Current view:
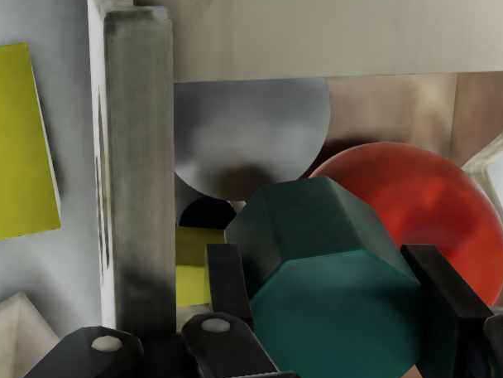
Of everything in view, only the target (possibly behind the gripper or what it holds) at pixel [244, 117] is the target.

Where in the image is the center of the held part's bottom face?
(301, 246)
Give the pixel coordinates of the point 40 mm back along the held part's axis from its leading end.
(331, 333)
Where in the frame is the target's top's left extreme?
(155, 119)
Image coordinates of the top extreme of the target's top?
(248, 26)
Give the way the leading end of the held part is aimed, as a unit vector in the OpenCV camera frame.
[0.03, -0.36, 0.93]
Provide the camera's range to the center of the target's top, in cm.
21.2 cm
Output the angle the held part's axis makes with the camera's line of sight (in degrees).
28.1°
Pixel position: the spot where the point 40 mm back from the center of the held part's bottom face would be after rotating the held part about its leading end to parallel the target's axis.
(358, 322)
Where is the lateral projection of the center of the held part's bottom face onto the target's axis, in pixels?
(273, 147)
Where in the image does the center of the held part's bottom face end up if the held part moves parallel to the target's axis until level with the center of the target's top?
(269, 204)
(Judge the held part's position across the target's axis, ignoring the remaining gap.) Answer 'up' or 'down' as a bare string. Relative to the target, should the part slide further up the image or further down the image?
up
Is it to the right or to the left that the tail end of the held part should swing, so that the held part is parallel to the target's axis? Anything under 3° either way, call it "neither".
Right
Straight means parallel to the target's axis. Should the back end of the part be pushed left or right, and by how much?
Right, 7.8°
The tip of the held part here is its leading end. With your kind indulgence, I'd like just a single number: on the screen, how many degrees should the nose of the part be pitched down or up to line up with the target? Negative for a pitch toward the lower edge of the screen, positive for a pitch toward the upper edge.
-3.3°
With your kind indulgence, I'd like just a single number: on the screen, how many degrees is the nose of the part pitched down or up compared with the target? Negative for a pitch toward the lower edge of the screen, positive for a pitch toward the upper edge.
+3.3°
